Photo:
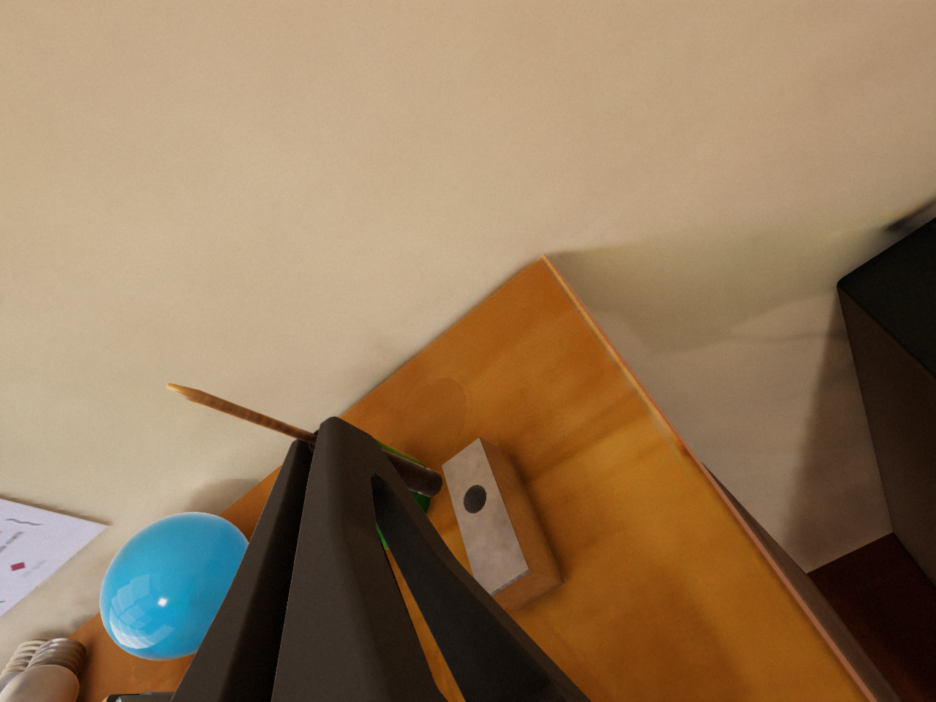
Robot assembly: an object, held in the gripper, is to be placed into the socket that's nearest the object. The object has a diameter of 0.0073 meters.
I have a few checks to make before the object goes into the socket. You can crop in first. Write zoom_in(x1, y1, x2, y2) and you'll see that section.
zoom_in(360, 410, 510, 560)
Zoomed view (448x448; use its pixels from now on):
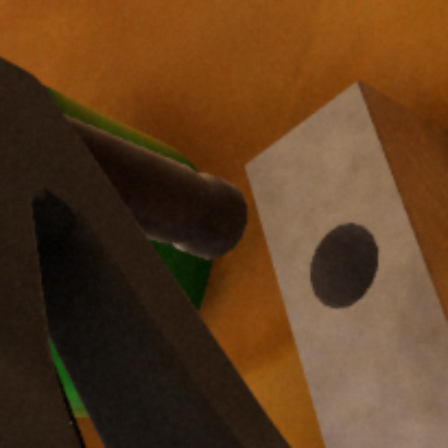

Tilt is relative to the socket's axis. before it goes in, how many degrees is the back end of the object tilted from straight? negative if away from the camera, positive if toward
+12°

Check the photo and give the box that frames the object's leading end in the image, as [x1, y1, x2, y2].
[185, 182, 251, 259]

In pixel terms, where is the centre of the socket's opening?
(343, 265)

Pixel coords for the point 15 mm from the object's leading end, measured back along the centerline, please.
(127, 186)

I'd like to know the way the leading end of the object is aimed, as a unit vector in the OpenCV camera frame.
[0.47, 0.41, 0.78]

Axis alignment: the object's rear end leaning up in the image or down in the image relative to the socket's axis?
down

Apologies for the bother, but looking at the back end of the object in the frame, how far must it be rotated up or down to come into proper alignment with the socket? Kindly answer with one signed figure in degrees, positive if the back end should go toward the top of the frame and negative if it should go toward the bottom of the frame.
+2°

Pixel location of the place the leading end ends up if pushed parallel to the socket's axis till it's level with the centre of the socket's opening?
(338, 275)

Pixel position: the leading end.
(218, 220)

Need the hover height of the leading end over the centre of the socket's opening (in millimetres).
19.1 mm

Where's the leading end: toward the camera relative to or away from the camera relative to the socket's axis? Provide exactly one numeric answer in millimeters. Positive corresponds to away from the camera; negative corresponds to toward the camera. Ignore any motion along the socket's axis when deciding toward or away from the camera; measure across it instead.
0.1

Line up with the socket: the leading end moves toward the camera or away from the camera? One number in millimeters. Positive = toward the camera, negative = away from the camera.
0.1
